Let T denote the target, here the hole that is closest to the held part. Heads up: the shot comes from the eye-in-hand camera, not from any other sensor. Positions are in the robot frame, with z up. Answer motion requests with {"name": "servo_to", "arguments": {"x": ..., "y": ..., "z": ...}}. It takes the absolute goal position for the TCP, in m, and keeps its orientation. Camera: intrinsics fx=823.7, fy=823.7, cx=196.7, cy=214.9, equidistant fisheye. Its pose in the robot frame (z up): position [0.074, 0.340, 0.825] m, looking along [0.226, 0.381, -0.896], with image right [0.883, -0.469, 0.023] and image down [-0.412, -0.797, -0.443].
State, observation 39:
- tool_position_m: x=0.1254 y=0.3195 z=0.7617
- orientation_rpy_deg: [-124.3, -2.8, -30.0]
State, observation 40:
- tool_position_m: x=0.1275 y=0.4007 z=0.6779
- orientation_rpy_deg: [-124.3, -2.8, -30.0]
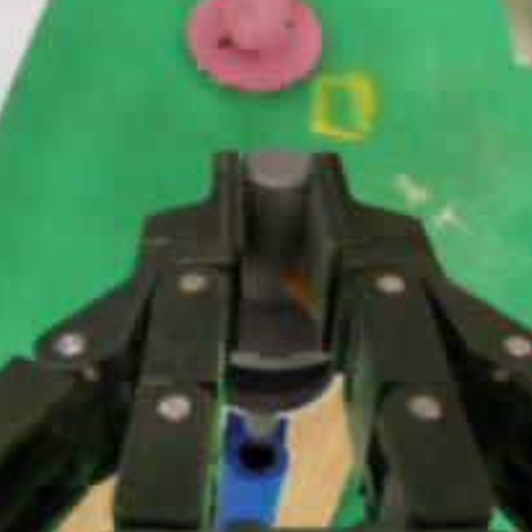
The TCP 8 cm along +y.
{"name": "servo_to", "arguments": {"x": 0.1275, "y": 0.4807, "z": 0.6779}}
